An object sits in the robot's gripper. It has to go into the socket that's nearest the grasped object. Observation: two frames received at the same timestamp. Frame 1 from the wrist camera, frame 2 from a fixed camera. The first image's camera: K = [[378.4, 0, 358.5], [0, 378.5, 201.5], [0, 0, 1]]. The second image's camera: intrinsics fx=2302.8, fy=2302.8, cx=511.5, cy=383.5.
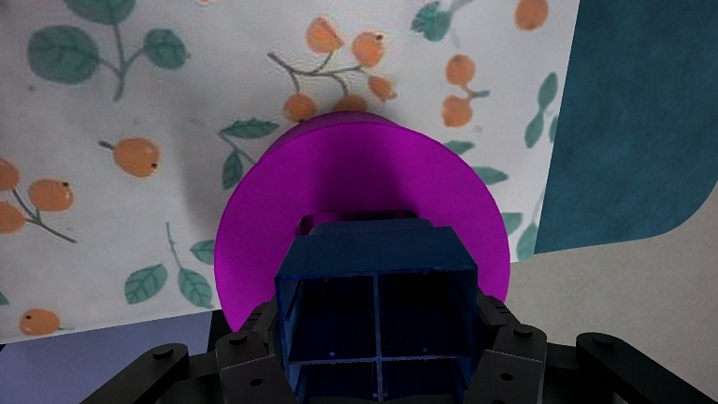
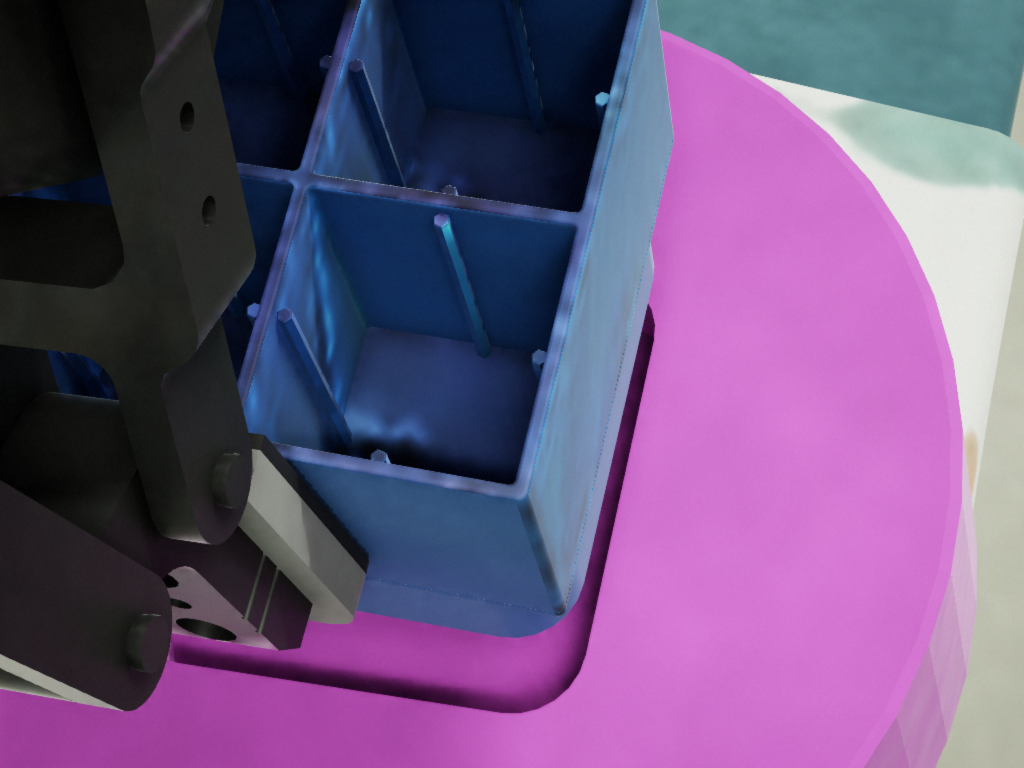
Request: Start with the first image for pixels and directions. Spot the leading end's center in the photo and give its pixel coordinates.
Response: [374, 279]
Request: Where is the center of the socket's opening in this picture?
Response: [360, 272]
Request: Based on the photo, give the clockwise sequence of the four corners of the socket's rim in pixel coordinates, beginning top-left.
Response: [293, 215], [421, 207], [425, 327], [304, 333]
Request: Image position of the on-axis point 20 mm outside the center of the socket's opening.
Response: [360, 289]
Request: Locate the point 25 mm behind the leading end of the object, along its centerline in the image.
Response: [376, 309]
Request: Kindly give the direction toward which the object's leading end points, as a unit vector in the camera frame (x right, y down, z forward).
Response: [0.02, -0.27, 0.96]
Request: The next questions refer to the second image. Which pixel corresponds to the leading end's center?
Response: [394, 392]
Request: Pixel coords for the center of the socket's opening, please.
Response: [393, 465]
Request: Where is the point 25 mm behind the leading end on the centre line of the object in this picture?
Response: [356, 304]
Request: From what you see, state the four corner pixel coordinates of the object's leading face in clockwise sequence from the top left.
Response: [238, 163], [666, 224], [569, 650], [112, 566]
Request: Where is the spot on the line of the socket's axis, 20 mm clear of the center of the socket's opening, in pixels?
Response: [349, 399]
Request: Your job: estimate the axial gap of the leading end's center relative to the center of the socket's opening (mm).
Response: 8.2
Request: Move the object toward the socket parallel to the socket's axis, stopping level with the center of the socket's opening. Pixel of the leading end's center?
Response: [410, 419]
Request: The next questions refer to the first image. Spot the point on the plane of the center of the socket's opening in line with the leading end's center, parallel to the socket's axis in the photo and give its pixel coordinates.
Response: [374, 273]
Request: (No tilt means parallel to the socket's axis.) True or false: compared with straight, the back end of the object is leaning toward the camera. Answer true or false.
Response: false
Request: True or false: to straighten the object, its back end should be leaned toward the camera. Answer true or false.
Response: true
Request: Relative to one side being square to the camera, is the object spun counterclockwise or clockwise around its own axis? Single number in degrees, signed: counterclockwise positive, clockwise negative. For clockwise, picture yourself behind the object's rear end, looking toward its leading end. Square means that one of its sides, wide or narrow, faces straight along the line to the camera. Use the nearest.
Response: 0.0
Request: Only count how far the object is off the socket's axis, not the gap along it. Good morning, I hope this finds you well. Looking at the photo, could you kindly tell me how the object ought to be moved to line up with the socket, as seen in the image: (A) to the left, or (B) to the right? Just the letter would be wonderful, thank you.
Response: A
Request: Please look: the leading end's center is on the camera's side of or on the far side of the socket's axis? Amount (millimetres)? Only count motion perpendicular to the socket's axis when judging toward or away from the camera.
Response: 0.4 mm to the far side
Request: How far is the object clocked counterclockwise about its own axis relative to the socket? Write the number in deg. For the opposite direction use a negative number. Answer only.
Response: -0.5
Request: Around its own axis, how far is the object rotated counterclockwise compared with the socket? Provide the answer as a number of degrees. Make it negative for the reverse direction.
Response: -0.5
